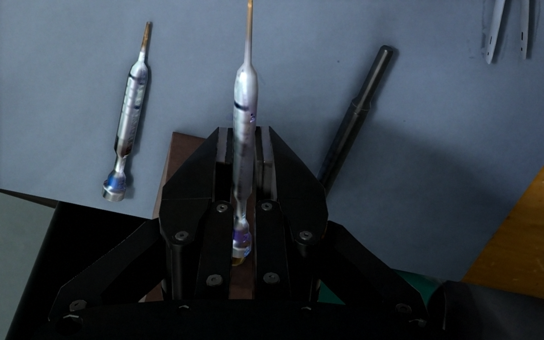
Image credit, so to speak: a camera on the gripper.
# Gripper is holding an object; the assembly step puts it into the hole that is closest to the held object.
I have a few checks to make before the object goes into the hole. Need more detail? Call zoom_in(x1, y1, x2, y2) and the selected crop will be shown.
zoom_in(200, 190, 300, 290)
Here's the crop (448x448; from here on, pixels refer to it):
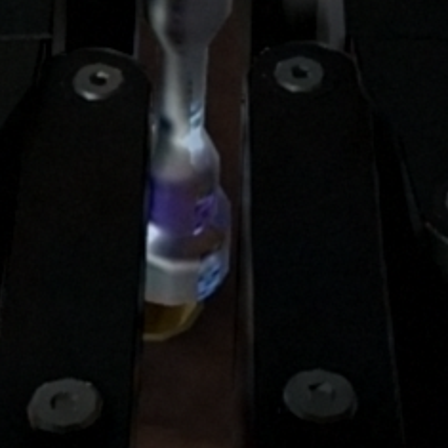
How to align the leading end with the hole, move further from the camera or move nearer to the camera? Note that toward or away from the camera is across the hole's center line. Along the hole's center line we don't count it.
Nearer
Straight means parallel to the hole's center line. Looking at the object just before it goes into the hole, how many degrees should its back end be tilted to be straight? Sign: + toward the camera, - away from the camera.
-9°
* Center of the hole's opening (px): (129, 281)
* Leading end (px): (171, 259)
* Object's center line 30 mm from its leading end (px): (181, 36)
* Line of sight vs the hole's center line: 45°
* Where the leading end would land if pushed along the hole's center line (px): (161, 286)
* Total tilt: 15°
